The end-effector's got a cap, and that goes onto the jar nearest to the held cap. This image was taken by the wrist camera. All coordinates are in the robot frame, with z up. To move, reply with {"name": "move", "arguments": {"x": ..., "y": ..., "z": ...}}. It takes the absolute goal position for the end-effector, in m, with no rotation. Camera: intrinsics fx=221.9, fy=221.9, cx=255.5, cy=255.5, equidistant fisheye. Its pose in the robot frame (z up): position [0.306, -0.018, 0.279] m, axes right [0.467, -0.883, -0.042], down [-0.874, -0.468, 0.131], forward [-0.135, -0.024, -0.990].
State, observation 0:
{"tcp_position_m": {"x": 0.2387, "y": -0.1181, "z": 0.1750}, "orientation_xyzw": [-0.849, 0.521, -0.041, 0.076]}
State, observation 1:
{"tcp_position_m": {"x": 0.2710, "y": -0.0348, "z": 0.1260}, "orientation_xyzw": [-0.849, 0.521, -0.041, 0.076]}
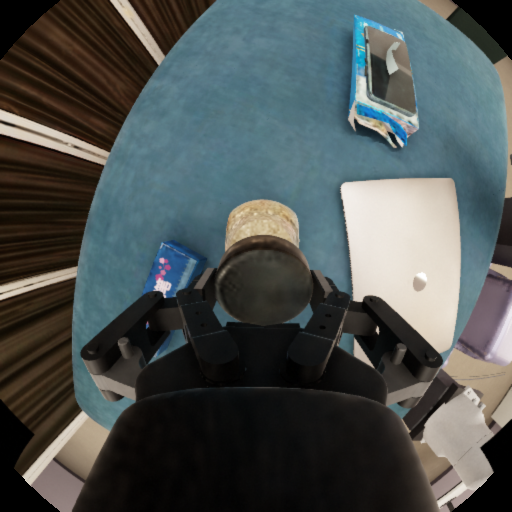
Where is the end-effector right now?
{"x": 0.2710, "y": -0.0348, "z": 0.1260}
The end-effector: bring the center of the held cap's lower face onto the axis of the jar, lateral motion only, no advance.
{"name": "move", "arguments": {"x": 0.2824, "y": -0.0265, "z": 0.1260}}
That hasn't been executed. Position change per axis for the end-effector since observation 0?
{"x": 0.0323, "y": 0.0833, "z": -0.0490}
